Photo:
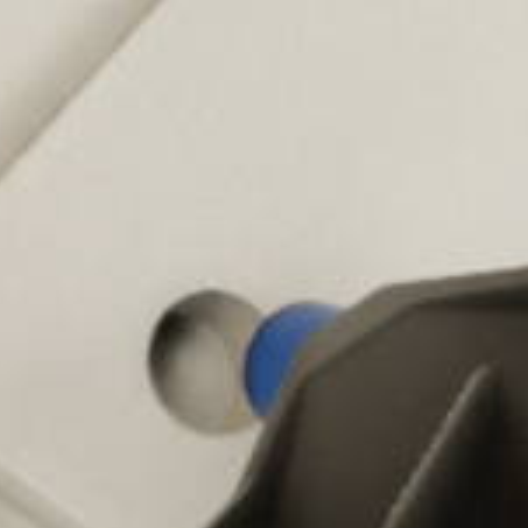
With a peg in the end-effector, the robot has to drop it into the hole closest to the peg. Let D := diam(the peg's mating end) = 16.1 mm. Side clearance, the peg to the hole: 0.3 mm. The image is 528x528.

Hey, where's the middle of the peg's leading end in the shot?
(305, 368)

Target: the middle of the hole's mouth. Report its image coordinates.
(217, 361)

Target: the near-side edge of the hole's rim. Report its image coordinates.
(152, 383)

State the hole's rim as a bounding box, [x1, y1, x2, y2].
[149, 291, 282, 434]

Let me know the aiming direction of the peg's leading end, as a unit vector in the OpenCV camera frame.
[-0.47, -0.02, 0.88]

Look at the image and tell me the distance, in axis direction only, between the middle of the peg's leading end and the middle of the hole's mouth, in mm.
3.2

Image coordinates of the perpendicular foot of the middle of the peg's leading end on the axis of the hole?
(229, 357)

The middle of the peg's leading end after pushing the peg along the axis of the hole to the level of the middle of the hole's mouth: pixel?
(292, 372)

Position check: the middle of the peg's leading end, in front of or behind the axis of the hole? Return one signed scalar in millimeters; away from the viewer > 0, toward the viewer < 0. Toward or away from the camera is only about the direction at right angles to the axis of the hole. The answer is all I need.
8.9

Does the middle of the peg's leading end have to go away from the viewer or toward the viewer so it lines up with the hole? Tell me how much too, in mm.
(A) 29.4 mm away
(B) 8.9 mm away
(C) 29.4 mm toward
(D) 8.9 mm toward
D

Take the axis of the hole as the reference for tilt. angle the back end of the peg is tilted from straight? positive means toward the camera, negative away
+9°

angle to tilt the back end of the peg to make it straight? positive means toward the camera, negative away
-9°

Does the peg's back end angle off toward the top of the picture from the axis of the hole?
No

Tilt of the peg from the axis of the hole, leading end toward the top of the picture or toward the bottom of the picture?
Up

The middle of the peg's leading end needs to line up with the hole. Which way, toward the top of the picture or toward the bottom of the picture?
Up

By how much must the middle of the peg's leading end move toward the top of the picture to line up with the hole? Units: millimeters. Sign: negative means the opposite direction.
4.0
